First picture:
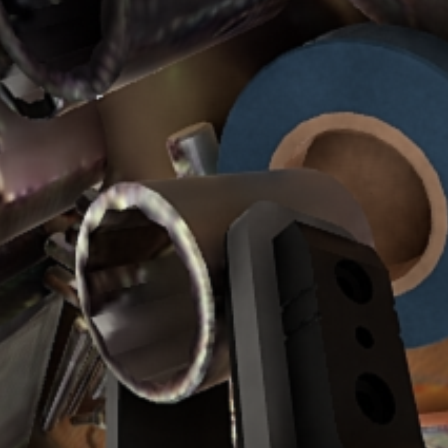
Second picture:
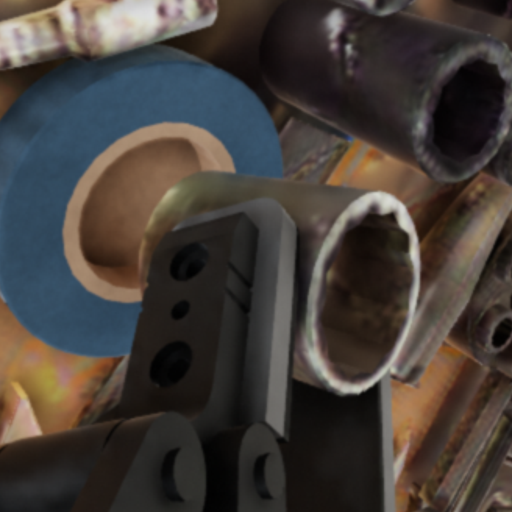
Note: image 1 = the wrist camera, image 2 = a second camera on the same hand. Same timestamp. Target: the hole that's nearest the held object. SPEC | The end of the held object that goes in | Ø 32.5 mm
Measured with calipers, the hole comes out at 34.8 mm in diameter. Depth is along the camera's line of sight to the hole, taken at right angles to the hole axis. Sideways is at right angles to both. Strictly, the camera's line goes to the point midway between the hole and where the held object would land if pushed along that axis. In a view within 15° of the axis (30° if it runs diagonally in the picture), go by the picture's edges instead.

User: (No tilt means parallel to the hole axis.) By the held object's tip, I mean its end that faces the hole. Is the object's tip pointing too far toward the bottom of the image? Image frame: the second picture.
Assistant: Yes

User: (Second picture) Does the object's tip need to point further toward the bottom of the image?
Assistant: No

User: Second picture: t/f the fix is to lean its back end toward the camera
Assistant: true

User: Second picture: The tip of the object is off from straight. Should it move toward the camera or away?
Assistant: away

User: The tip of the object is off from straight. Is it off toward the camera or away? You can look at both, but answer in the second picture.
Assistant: toward
